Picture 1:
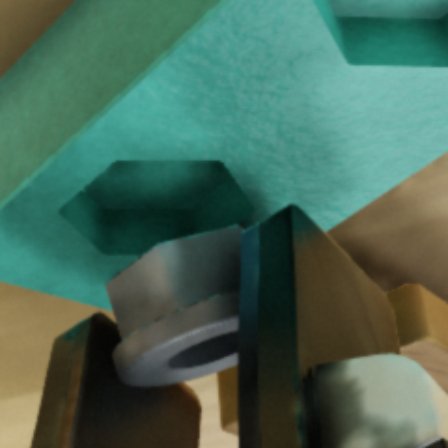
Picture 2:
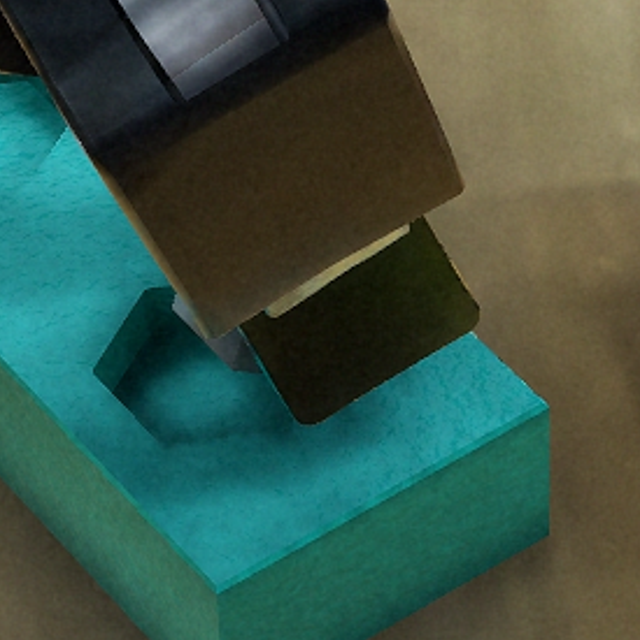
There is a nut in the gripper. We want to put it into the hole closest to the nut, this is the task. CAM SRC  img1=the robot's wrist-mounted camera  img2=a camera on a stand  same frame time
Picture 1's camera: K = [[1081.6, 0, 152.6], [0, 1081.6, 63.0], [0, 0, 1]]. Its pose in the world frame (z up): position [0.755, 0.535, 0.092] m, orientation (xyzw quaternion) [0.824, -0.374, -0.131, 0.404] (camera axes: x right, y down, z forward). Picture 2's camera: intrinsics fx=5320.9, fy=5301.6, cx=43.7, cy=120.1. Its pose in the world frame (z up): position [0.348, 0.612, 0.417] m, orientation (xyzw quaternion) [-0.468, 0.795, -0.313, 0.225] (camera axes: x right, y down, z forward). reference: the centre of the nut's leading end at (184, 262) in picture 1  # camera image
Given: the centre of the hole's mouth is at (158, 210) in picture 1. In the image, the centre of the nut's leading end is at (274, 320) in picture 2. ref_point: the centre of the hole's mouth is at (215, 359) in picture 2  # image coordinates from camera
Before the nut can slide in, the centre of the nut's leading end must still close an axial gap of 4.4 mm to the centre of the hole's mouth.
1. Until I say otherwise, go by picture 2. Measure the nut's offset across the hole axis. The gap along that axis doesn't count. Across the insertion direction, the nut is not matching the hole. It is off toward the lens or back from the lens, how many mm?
Back from the lens, 0.9 mm.
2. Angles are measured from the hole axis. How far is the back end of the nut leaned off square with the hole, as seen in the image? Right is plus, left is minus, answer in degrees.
13.2°
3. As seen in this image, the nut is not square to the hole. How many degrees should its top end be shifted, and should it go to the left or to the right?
13.2 degrees, to the left
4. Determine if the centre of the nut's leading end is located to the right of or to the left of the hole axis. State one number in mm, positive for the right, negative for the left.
6.2
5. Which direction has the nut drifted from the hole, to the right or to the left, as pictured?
It has drifted to the right.
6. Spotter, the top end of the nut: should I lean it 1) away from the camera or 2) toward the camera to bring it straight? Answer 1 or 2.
2
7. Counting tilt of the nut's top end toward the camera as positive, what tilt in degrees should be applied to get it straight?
8.8°
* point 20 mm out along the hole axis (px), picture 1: (174, 361)
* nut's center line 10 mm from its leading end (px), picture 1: (209, 337)
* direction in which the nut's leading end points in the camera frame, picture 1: [-0.30, -0.83, 0.48]
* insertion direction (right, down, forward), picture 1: [-0.09, -0.76, 0.64]
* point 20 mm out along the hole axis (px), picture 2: (207, 222)
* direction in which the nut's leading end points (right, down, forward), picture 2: [-0.17, 0.80, 0.58]
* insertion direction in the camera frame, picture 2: [0.06, 0.71, 0.70]
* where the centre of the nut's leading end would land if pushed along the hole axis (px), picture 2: (276, 350)
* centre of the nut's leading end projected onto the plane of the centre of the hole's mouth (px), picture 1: (180, 232)
